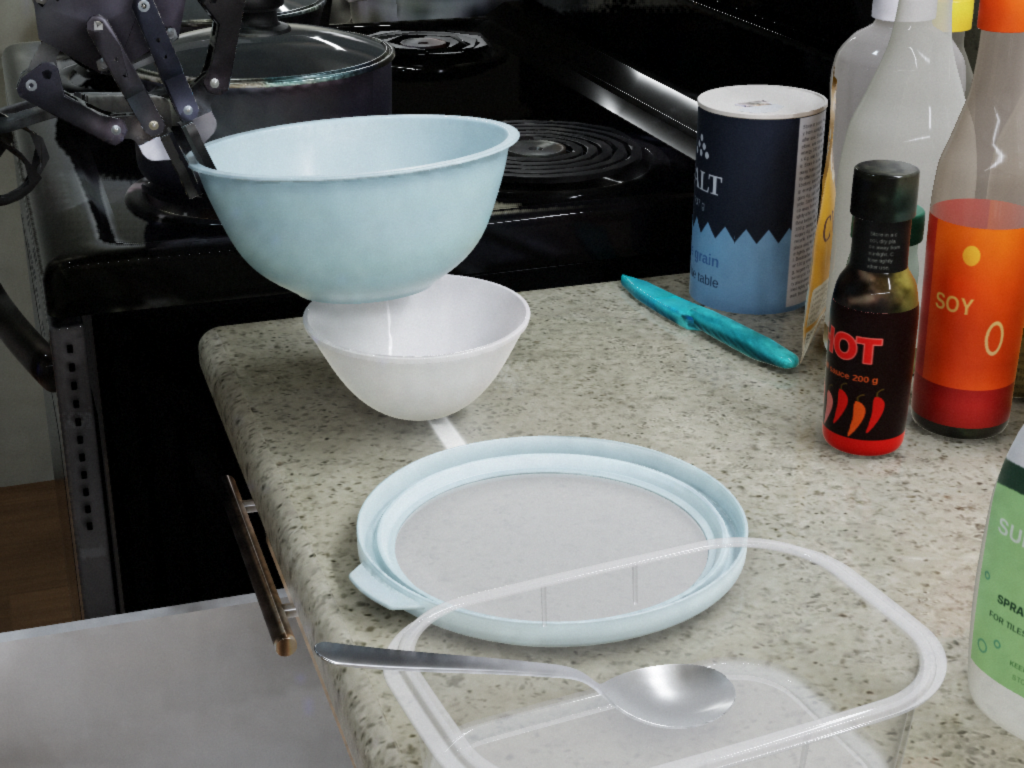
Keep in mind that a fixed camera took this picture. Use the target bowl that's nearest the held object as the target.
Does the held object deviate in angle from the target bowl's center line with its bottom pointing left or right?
right
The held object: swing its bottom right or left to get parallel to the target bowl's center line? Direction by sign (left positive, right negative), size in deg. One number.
3
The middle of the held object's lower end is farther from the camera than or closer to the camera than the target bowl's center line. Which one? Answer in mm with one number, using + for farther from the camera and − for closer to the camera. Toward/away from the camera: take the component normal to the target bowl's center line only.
18.3
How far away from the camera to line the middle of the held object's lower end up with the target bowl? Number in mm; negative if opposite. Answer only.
-18.3
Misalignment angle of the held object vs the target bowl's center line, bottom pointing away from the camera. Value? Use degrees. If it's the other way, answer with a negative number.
-5
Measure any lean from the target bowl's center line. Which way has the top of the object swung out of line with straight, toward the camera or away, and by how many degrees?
Away from the camera, 5°
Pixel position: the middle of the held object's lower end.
(366, 284)
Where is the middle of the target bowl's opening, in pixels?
(416, 314)
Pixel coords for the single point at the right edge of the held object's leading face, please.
(437, 279)
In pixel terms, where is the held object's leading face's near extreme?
(365, 303)
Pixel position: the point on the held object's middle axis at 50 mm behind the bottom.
(358, 198)
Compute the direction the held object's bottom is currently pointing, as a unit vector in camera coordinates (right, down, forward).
[0.06, 0.94, 0.32]
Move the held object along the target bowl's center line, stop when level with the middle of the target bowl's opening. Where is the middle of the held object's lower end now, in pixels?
(366, 304)
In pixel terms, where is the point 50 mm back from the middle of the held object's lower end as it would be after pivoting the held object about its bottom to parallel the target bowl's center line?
(363, 200)
